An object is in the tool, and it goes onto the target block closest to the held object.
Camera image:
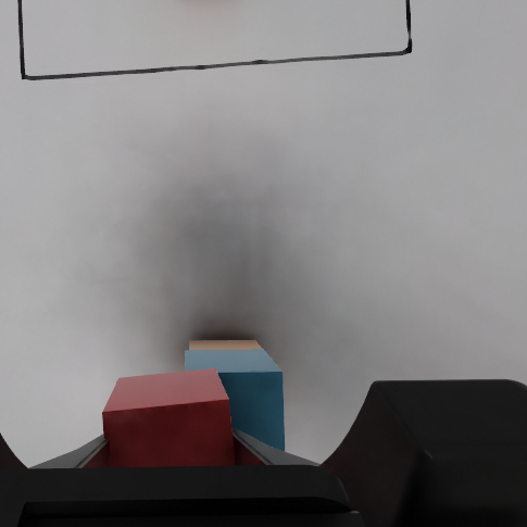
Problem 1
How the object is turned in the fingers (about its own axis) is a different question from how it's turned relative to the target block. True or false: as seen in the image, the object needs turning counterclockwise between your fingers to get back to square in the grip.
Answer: False

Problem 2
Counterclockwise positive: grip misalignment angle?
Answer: +5°

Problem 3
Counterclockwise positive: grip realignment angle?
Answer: -5°

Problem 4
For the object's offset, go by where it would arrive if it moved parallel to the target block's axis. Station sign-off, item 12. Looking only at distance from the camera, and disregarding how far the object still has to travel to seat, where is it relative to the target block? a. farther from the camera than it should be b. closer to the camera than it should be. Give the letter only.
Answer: b

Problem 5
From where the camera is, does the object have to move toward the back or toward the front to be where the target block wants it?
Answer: back

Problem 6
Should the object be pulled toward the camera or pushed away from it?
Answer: pushed

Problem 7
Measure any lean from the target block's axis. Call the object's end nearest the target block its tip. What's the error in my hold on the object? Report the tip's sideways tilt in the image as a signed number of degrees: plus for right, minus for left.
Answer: -2°

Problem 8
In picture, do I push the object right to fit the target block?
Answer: Yes

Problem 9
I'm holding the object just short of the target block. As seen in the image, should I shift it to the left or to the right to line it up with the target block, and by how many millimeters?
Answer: To the right, 26 mm

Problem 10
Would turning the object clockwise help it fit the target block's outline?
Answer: Yes.

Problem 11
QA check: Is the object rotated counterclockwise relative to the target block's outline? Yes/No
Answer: Yes

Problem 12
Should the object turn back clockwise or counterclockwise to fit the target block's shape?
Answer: clockwise

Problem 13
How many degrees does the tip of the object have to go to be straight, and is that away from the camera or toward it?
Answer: 2°, toward the camera

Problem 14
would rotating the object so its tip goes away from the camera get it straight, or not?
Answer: no
